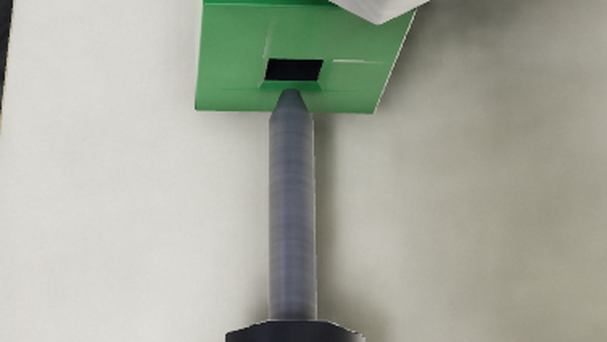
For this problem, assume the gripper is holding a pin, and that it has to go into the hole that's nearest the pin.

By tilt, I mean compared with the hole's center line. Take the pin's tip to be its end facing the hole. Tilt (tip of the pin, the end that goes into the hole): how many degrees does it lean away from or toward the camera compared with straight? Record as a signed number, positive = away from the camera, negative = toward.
4.2°
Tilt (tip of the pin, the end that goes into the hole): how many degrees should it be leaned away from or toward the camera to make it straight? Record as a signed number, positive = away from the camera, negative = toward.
-4.2°
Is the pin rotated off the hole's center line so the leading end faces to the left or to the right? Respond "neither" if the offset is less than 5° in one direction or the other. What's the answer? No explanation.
neither
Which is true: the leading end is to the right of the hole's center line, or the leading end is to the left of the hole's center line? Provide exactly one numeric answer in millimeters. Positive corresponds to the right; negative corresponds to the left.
0
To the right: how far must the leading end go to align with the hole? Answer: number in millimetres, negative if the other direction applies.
0
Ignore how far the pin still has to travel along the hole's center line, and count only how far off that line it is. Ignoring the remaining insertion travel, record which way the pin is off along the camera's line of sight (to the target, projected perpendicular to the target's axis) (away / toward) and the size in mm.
Toward, 3 mm
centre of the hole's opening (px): (293, 73)
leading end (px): (290, 91)
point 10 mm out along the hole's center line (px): (294, 154)
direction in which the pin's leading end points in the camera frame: [0.01, -0.94, 0.34]
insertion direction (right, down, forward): [0.01, -0.96, 0.27]
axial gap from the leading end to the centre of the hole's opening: 3 mm
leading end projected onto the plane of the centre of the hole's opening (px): (290, 62)
